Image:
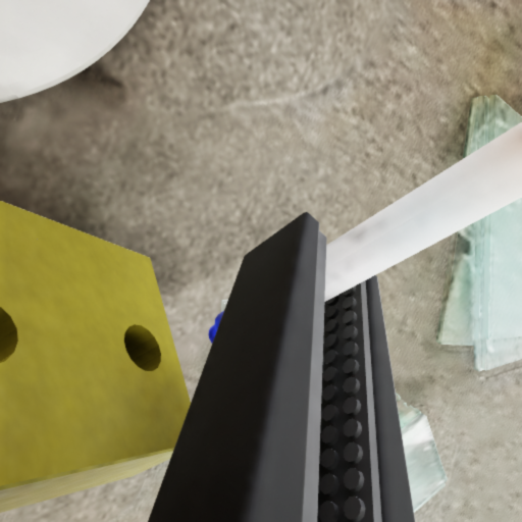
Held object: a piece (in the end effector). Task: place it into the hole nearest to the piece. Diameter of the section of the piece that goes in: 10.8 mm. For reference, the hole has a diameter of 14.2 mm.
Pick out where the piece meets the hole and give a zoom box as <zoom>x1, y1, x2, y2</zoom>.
<zoom>120, 320, 280, 480</zoom>
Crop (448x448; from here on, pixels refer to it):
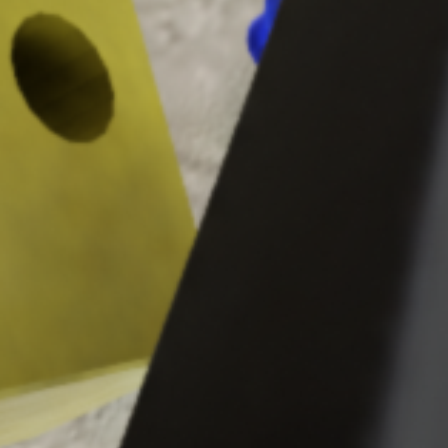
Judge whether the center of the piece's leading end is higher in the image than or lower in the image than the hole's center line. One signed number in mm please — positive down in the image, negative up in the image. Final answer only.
+8
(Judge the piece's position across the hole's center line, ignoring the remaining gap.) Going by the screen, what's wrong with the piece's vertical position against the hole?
It's low
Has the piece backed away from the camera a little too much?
Yes
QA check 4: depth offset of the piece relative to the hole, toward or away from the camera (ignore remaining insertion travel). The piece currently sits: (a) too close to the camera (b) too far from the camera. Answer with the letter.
b
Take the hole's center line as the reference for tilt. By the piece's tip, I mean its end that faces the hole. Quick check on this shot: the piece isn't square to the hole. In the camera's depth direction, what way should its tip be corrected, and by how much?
Toward the camera, 17.7°
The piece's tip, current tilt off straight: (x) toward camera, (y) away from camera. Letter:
y
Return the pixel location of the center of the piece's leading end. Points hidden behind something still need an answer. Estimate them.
(272,45)
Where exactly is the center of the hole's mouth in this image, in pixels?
(64,76)
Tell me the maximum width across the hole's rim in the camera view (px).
141
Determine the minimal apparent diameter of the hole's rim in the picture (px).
88
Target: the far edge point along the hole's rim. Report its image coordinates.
(102,57)
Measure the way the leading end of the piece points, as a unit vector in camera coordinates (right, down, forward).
[-0.68, 0.47, 0.56]
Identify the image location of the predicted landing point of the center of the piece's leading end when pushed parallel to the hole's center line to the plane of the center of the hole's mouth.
(125,127)
